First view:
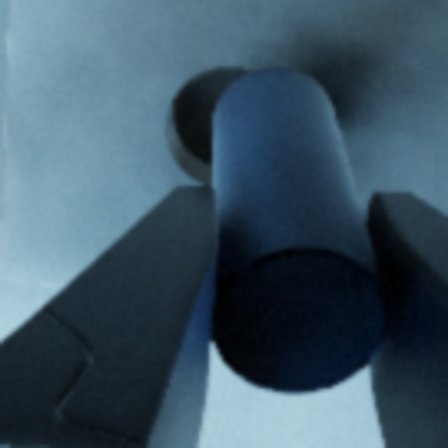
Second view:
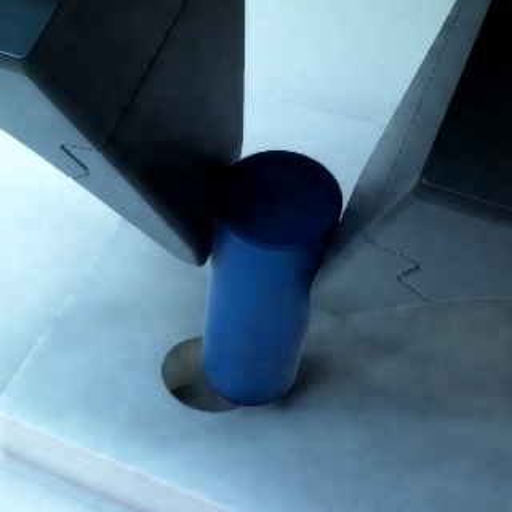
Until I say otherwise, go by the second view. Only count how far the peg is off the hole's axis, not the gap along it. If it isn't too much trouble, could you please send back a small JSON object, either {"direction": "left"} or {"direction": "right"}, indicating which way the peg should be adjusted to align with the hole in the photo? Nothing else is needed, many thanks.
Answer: {"direction": "left"}

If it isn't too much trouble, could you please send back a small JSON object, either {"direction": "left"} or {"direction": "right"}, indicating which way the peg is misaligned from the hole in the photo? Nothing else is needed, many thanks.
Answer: {"direction": "right"}

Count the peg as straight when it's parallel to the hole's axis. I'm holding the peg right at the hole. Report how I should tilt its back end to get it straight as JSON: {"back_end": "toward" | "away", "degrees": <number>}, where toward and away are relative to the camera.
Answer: {"back_end": "away", "degrees": 13}
